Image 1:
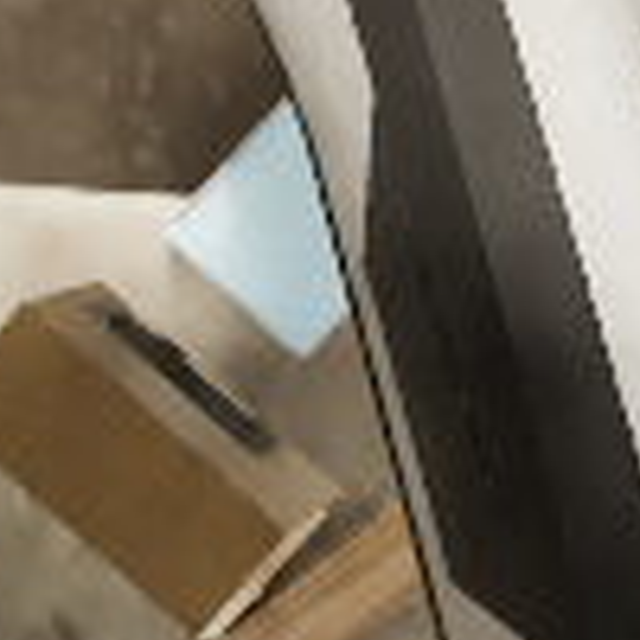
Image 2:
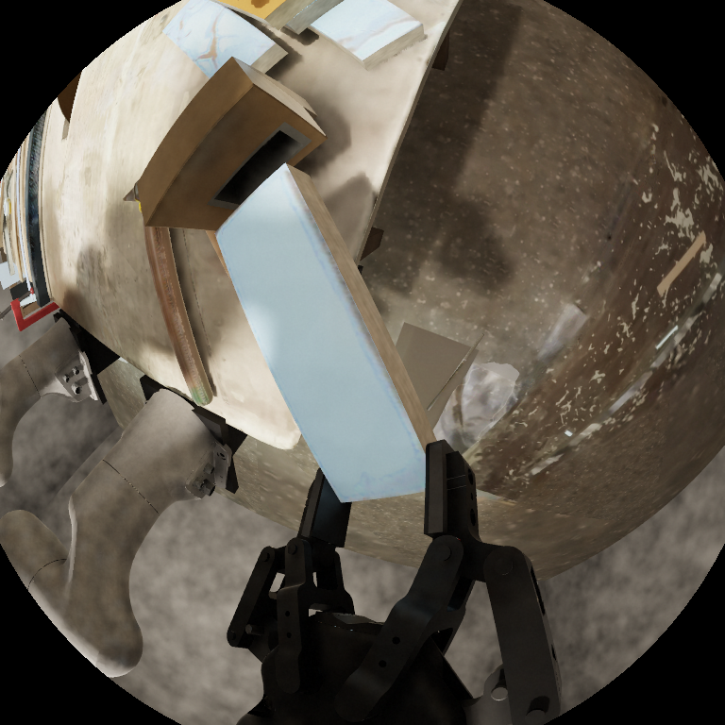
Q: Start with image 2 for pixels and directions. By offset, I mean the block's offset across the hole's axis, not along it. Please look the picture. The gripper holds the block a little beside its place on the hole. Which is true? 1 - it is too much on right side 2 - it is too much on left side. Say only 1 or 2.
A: 2
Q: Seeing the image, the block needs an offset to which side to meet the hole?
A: The right
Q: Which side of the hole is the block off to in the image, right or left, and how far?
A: Left, 6.7 mm
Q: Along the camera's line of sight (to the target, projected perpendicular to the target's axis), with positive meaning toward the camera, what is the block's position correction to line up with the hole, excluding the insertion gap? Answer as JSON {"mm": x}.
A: {"mm": -13.8}
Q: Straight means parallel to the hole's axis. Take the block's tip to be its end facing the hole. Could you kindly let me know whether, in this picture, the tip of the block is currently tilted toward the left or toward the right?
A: The tip is tilted toward the right.
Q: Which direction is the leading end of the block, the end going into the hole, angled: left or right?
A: right
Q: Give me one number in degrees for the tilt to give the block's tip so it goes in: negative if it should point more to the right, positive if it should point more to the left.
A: +3°
